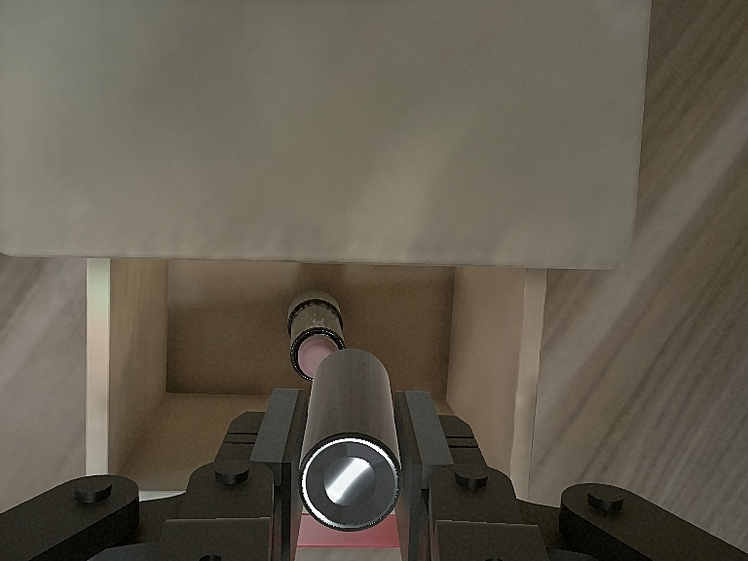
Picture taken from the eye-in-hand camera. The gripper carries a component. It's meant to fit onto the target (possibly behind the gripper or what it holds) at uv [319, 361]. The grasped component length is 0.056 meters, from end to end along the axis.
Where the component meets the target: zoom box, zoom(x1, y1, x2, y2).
zoom(270, 310, 400, 440)
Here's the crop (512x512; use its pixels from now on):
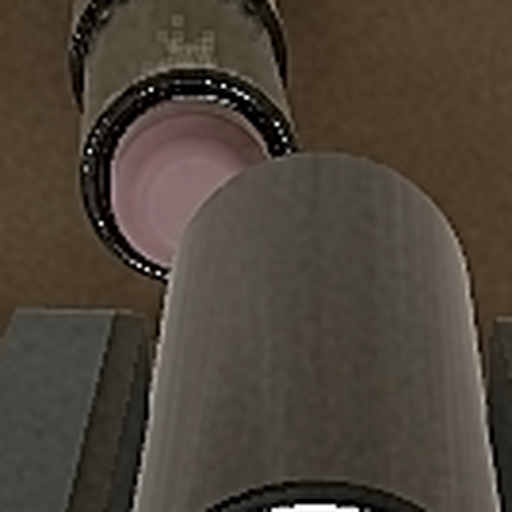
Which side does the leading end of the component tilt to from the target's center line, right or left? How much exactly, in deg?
4 deg right
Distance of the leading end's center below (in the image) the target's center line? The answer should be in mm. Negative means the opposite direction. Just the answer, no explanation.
0.4
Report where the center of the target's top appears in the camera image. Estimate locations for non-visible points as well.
(194, 201)
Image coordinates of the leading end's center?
(318, 297)
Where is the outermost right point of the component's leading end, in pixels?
(469, 296)
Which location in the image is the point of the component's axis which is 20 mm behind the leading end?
(317, 405)
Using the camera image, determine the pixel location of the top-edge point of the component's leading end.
(318, 151)
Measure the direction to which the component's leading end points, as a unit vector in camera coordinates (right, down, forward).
[-0.03, -0.17, 0.99]
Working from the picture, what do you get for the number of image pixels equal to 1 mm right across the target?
14.4
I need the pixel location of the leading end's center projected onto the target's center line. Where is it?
(202, 294)
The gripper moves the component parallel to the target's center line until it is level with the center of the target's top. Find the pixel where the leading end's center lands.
(297, 204)
